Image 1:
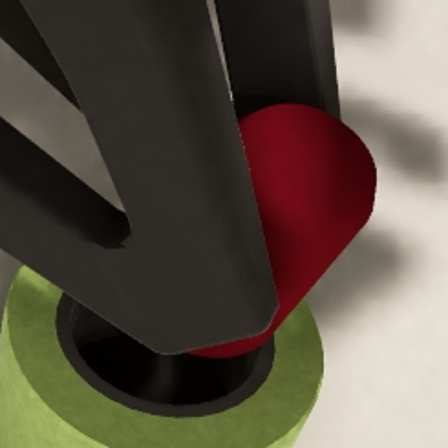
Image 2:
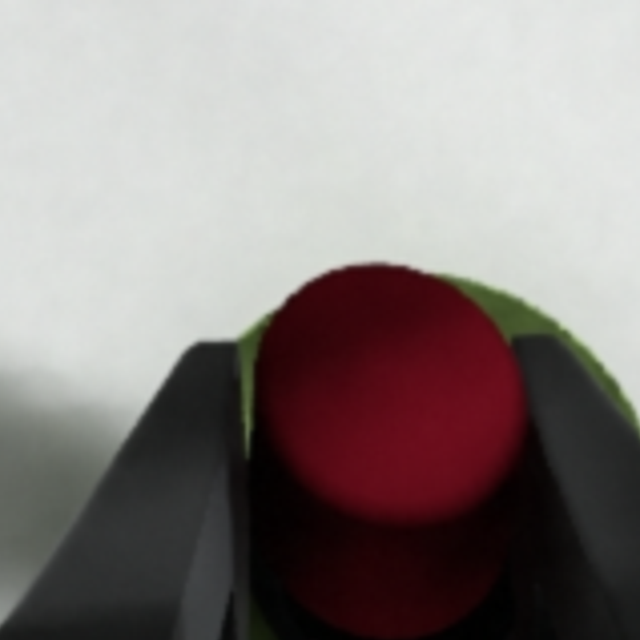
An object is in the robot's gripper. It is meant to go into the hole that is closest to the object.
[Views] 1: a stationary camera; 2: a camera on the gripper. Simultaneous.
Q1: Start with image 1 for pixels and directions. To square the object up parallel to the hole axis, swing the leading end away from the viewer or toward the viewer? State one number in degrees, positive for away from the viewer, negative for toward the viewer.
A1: -6

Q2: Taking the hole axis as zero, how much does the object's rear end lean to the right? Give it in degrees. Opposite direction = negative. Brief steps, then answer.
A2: Leading end at (201, 289)
20 mm back along its center line: (284, 185)
If it were straight, that would be at (247, 156)
The difference has a component of 44.7 px to the right
At about 10.66 px/mm, that's 44.7 / 10.66 = 4.2 mm
Its rear end leans asin(4.2 / 20) = 12° that way, so its leading end points to the left
Answer: 12

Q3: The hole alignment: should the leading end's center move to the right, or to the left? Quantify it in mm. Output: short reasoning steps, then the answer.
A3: Leading end at (201, 289), hole at (165, 326)
Gap along the axis ≈ 5.4 mm
Pushed straight in, it lands at (190, 320)
Its miss has a component of 22.5 px to the right
Scale that way ≈ 8.98 px/mm
Offset = 22.5 / 8.98 = 2.5 mm
Answer: left, 2.5 mm

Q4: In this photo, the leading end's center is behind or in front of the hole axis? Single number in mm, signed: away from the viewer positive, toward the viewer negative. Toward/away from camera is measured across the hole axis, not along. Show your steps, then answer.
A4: Leading end at (201, 289), hole at (165, 326)
Gap along the axis ≈ 5.4 mm
Pushed straight in, it lands at (190, 320)
Its miss has a component of 13.9 px away from the viewer
Scale that way ≈ 6.71 px/mm
Offset = 13.9 / 6.71 = 2.1 mm
Answer: 2.1
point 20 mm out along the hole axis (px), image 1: (204, 201)
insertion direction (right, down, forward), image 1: [-0.10, 0.67, 0.74]
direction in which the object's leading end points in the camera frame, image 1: [-0.26, 0.52, 0.81]
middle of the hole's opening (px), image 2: (412, 533)
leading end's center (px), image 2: (378, 501)
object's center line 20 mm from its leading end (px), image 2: (413, 404)
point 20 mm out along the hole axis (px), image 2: (439, 526)
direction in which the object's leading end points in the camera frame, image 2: [-0.08, 0.54, 0.84]
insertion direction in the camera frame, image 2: [-0.04, 0.34, 0.94]
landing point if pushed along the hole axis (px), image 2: (374, 504)
